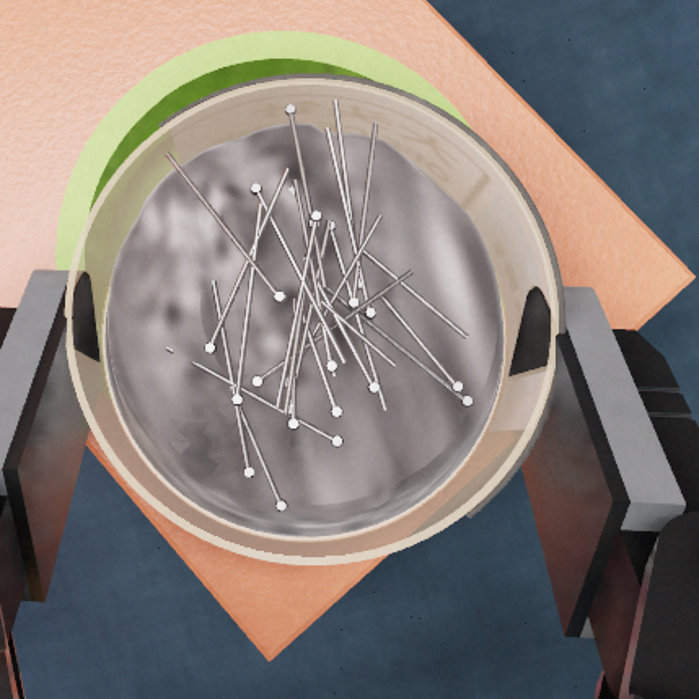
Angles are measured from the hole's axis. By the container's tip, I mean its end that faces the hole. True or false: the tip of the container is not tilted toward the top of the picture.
True
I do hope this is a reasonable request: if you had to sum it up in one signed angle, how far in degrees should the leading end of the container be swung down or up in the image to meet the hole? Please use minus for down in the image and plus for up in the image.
+3°
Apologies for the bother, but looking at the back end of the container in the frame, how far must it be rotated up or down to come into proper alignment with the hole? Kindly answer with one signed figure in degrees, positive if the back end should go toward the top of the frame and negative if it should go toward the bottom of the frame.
-3°
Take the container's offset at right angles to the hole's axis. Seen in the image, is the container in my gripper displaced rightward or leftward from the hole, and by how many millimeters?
Rightward, 2.4 mm
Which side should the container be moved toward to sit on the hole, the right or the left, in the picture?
left
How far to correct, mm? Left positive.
2.4 mm
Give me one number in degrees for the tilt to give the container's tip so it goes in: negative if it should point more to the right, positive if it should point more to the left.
+2°
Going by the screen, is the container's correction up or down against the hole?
The correction is up on the screen.
